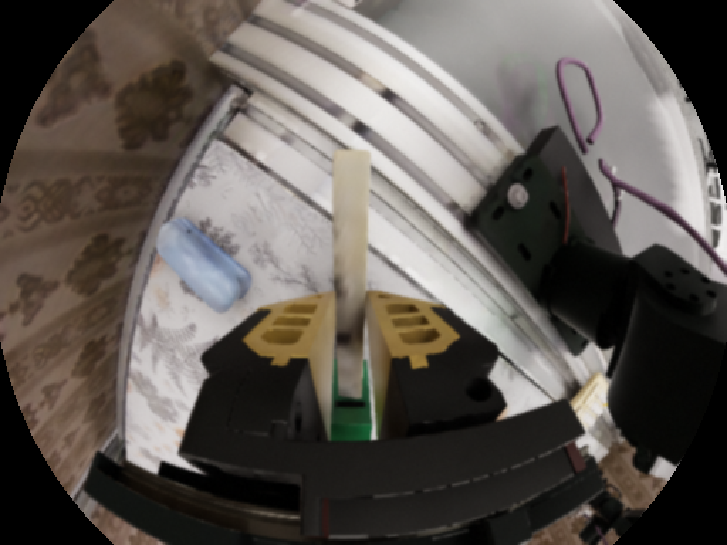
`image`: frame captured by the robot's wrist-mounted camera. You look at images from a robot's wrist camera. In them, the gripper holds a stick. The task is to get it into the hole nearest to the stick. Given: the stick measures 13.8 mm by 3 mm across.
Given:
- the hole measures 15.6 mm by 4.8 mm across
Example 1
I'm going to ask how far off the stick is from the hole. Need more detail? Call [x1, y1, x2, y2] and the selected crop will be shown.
[280, 310, 430, 460]
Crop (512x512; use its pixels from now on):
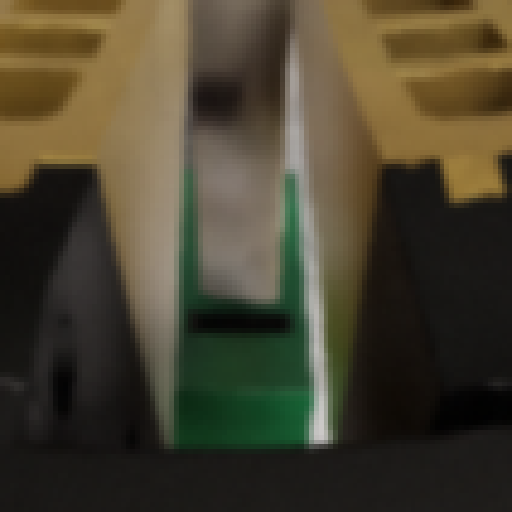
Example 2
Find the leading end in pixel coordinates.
[240, 294]
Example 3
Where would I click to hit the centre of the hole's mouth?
[239, 323]
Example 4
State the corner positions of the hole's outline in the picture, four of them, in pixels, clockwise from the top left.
[195, 312], [283, 314], [284, 333], [194, 331]
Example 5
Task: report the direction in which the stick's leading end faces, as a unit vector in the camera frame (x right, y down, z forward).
[-0.03, 0.91, 0.42]
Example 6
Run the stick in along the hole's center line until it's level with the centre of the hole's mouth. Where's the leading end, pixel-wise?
[239, 305]
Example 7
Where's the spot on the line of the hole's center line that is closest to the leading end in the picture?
[239, 312]
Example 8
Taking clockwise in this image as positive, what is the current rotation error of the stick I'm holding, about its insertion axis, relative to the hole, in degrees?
+8.6°
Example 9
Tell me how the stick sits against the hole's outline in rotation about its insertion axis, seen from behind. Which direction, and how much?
Clockwise, 8.6 degrees
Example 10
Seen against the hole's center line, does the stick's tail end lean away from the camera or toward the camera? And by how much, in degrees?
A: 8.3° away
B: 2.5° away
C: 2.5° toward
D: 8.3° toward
D
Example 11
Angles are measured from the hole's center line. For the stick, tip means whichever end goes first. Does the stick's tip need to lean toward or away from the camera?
It needs to lean toward the camera.
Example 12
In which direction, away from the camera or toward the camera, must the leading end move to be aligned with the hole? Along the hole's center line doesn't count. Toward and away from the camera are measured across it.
toward
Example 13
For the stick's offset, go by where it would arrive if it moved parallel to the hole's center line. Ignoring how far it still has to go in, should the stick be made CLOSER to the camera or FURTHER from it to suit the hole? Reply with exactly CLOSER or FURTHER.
CLOSER
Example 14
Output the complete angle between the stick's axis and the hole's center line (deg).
8.4
